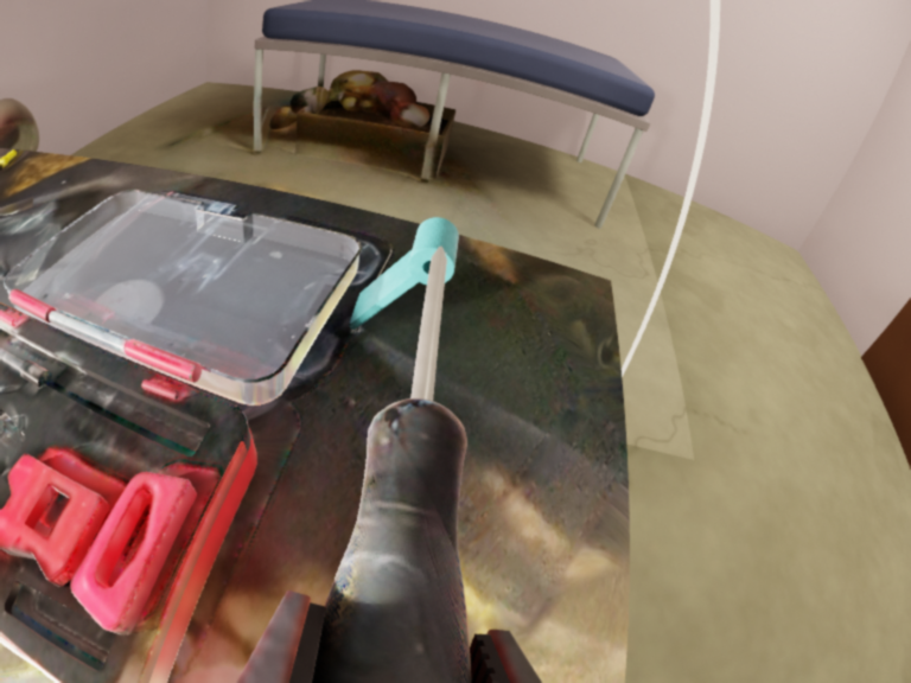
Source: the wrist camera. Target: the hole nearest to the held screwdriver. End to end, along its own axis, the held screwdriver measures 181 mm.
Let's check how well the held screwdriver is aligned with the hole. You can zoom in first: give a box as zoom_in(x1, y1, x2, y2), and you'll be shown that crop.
zoom_in(390, 180, 510, 300)
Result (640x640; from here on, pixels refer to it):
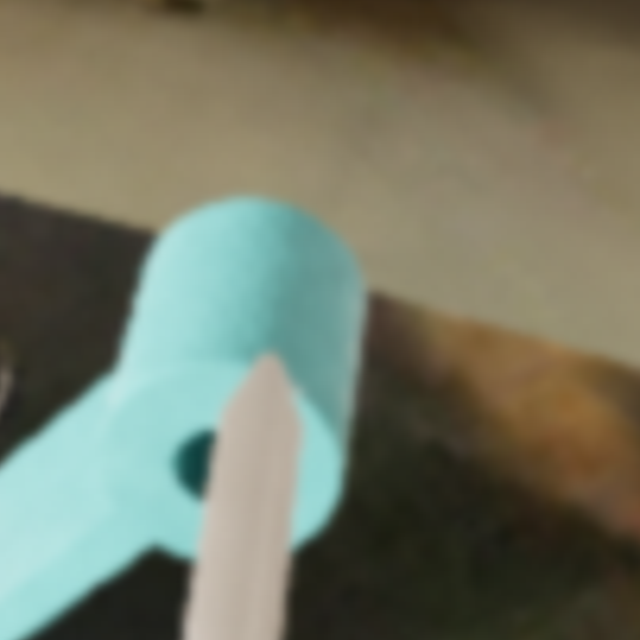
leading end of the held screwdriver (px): [269, 361]
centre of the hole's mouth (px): [220, 468]
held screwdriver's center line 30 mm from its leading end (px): [228, 633]
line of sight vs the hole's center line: 37°
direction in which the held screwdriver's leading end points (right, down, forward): [0.06, -0.69, 0.73]
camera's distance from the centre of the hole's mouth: 17.4 cm
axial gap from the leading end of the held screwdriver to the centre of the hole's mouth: 0.7 mm
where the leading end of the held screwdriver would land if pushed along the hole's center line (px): [270, 356]
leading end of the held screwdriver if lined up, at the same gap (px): [218, 473]
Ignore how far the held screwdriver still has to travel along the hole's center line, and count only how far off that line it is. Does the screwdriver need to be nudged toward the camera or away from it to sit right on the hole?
Away from it
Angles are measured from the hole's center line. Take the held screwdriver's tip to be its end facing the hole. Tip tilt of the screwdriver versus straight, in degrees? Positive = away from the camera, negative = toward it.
+2°
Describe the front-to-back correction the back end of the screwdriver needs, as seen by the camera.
Leaning away from the camera
